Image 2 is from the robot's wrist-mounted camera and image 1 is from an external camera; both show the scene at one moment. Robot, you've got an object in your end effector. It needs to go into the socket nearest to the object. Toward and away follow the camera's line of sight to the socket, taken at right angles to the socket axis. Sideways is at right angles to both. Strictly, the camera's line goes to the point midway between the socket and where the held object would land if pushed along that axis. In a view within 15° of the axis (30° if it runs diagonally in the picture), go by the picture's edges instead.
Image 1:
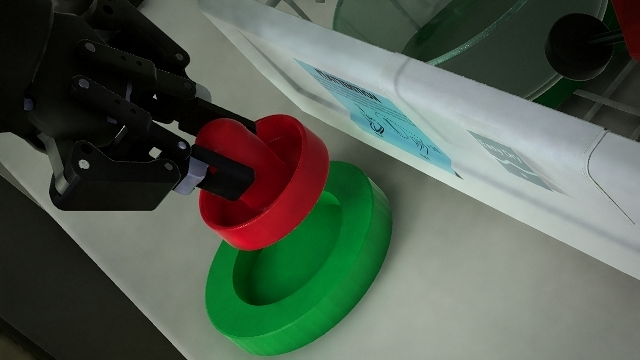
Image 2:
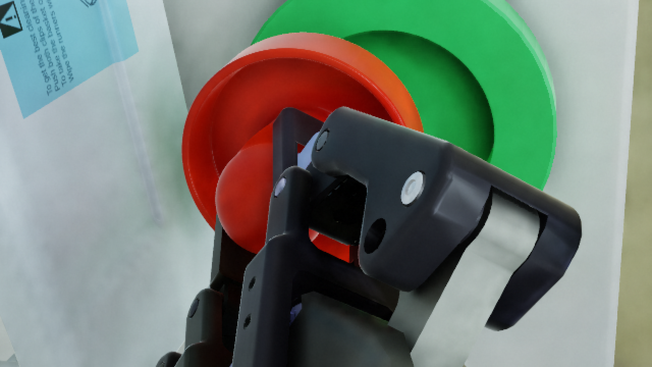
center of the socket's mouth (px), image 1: [286, 246]
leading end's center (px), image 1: [275, 191]
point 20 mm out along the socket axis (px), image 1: [263, 226]
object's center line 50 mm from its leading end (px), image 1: [214, 140]
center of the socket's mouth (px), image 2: [386, 134]
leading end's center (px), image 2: [311, 146]
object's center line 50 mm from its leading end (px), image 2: [264, 210]
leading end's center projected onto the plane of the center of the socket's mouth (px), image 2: [337, 108]
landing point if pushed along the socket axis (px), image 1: [315, 228]

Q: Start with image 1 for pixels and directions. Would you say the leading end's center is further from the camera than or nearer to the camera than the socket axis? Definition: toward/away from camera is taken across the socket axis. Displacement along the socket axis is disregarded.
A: nearer

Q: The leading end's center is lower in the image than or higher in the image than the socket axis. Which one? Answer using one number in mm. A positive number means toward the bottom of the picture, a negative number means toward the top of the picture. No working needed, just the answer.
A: -18

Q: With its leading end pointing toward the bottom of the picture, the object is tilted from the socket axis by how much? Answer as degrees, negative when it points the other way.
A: -2

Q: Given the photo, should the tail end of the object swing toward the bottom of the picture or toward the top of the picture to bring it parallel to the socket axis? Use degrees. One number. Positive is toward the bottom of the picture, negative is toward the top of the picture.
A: -2

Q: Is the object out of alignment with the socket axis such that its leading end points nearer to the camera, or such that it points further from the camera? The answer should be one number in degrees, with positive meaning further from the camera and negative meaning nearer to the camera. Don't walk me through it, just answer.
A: +3
